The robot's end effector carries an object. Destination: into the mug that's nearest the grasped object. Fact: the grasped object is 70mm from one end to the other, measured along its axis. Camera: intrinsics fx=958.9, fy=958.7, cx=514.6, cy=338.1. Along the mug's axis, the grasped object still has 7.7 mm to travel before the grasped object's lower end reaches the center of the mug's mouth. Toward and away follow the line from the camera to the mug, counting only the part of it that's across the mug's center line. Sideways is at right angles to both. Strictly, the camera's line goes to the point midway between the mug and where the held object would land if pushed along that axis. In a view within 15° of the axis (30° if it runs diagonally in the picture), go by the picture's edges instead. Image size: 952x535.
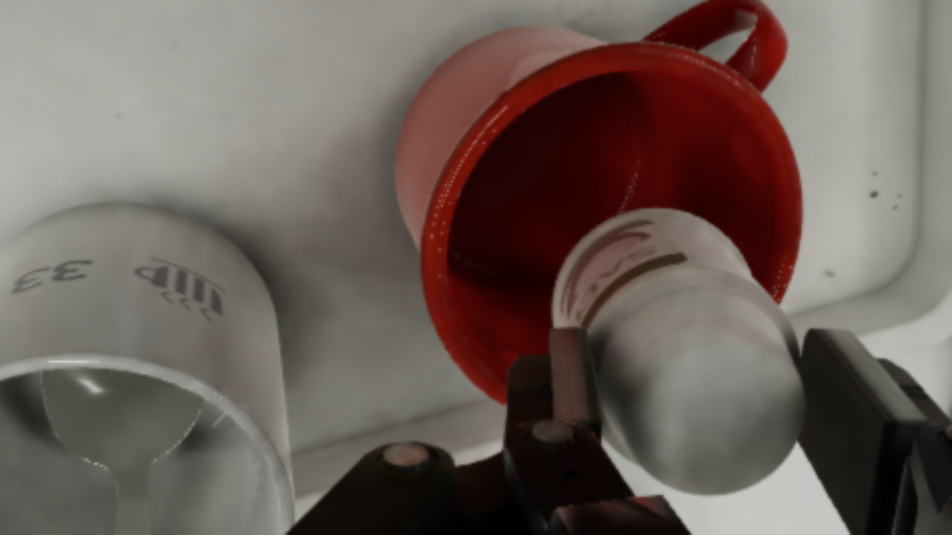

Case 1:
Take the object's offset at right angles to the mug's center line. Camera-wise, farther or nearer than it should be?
Farther

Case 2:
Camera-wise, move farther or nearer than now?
Nearer

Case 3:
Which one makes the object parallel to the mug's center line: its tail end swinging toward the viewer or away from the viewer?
away

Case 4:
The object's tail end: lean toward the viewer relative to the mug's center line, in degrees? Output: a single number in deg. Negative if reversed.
17

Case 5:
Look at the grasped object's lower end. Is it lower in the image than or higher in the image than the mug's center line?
lower

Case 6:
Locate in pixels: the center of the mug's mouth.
(623, 254)

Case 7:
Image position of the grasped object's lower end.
(652, 308)

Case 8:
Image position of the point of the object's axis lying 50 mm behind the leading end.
(693, 377)

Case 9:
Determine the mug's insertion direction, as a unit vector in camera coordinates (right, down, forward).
[-0.27, -0.40, 0.88]

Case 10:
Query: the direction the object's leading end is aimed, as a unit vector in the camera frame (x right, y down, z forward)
[-0.01, -0.27, 0.96]

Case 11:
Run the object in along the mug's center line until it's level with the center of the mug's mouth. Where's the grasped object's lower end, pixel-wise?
(639, 295)
